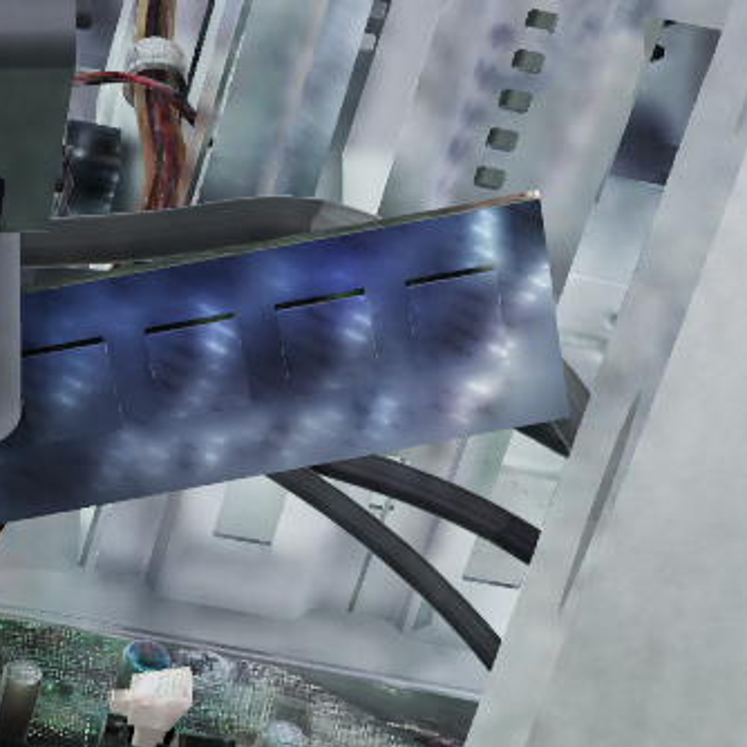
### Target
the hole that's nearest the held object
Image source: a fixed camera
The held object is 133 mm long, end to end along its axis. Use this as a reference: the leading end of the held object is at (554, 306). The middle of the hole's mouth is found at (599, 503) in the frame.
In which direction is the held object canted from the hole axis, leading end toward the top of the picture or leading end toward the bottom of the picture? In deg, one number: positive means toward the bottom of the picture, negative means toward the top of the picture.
-22
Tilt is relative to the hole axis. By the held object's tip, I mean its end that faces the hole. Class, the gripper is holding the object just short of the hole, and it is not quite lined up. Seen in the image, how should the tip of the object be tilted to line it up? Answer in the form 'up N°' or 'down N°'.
down 22°
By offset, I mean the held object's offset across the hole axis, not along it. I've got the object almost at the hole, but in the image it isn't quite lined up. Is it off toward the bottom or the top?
top
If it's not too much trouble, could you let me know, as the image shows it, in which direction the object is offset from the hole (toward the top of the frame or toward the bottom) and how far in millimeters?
Toward the top of the frame, 19.4 mm
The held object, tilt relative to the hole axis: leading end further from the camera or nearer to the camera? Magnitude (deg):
8 deg nearer
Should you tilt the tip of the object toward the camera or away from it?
away
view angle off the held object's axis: 87 deg
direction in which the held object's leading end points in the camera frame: [0.98, -0.19, 0.07]
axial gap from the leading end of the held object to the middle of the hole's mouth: 8.7 mm
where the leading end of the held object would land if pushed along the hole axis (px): (634, 322)
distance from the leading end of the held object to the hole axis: 19.4 mm
